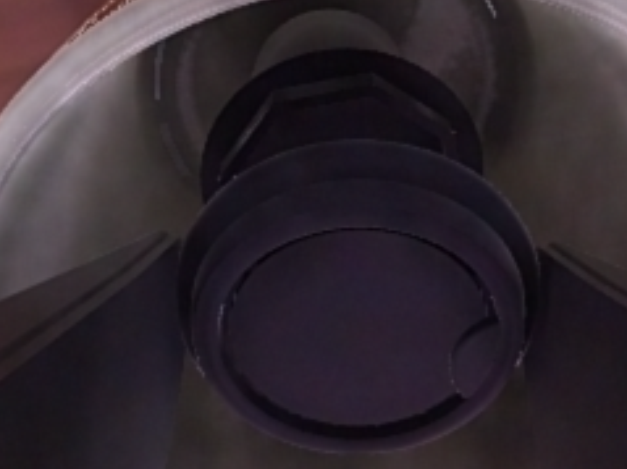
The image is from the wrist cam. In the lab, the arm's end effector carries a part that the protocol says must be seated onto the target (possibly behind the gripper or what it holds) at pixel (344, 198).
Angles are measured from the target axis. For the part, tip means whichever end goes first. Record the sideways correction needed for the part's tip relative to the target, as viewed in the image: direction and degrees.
Left, 3.9°
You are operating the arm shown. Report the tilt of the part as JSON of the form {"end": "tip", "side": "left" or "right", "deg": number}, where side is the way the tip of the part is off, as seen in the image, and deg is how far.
{"end": "tip", "side": "right", "deg": 3.9}
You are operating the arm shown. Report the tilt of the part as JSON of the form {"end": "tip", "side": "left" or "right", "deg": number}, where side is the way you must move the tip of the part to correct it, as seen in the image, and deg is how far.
{"end": "tip", "side": "left", "deg": 3.9}
